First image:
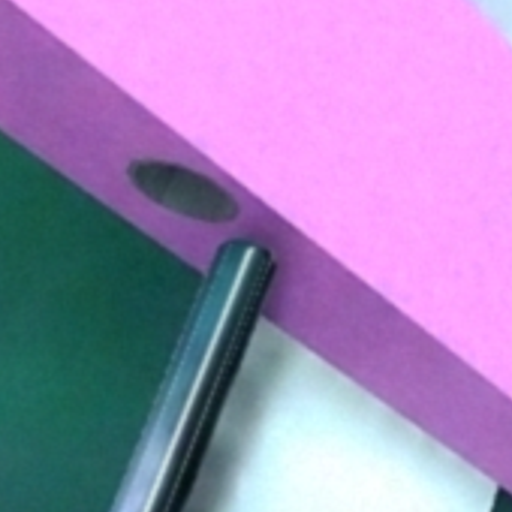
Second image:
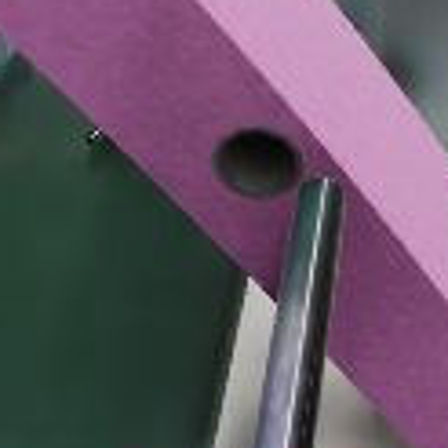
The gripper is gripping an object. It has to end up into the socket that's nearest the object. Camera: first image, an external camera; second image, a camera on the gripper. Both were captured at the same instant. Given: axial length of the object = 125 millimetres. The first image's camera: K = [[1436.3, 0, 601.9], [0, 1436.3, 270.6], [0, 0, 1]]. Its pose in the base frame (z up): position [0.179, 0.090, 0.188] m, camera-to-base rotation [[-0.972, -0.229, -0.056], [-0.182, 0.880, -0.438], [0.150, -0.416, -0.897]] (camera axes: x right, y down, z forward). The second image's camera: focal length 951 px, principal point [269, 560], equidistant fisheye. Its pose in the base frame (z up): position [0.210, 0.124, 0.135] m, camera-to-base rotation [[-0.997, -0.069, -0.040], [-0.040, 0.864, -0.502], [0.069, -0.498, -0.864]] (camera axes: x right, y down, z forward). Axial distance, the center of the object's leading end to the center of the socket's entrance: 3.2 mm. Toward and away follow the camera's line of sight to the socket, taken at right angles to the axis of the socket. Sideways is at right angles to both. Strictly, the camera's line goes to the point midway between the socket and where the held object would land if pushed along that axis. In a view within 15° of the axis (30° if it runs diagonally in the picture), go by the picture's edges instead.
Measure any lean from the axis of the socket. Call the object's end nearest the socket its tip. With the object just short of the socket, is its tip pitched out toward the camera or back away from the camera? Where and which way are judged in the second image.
Out toward the camera

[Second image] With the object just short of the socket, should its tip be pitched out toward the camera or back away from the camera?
Back away from the camera

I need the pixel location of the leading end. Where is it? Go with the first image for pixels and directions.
[252, 245]

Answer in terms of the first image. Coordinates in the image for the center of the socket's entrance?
[183, 191]

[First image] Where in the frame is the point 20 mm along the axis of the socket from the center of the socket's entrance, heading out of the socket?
[93, 389]

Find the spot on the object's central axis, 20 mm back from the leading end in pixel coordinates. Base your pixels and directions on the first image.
[169, 457]

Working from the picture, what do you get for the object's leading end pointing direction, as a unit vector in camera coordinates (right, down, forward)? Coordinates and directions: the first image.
[0.29, -0.91, 0.29]

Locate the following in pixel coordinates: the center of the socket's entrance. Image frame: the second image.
[257, 163]

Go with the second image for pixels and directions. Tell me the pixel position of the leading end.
[322, 188]

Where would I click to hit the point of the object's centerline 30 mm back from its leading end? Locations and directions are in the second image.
[288, 414]

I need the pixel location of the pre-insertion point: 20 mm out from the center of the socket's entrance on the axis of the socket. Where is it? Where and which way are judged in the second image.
[234, 278]

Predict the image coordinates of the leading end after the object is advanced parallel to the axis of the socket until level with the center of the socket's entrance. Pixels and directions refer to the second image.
[324, 172]

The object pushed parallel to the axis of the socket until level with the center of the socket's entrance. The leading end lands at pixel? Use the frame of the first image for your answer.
[265, 216]
